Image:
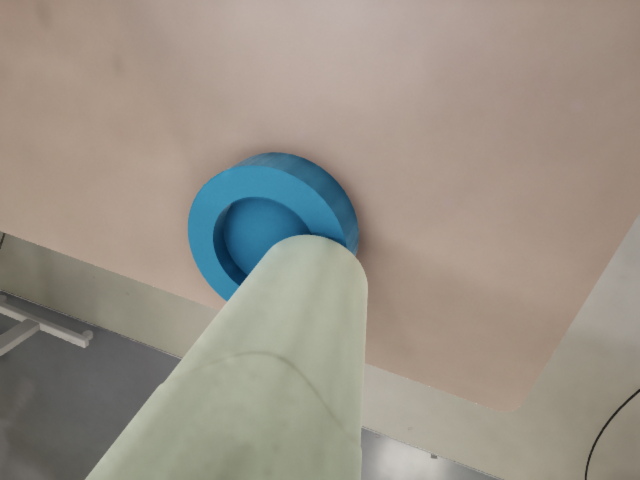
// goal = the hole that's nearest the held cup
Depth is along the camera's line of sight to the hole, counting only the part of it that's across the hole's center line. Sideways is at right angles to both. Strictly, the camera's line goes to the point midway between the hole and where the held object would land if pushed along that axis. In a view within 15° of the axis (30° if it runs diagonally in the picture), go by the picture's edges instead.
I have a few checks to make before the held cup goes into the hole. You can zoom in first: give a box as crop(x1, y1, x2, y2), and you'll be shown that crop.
crop(150, 90, 540, 480)
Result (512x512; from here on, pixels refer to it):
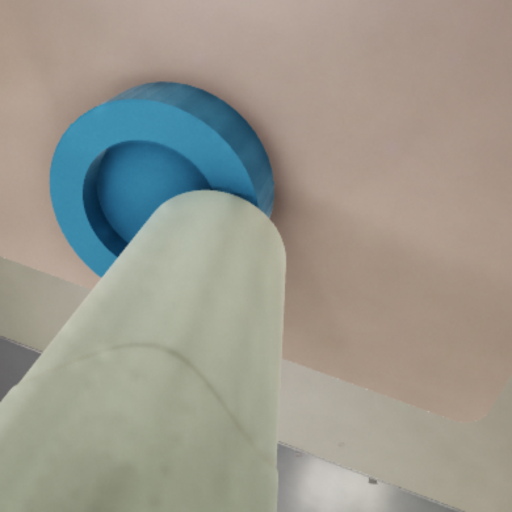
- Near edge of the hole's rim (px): [185, 157]
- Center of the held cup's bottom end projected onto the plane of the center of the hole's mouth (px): [215, 249]
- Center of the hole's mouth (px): [149, 210]
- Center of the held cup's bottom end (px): [213, 252]

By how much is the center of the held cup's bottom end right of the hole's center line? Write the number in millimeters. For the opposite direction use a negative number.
36

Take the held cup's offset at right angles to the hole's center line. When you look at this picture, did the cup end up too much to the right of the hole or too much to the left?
right

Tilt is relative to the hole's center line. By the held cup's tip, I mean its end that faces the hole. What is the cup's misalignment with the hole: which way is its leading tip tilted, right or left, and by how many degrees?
Left, 6 degrees
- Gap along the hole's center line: 3 mm
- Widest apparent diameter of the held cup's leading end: 142 px
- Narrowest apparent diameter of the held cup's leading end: 116 px
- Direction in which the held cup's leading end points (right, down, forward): [0.19, -0.46, 0.87]
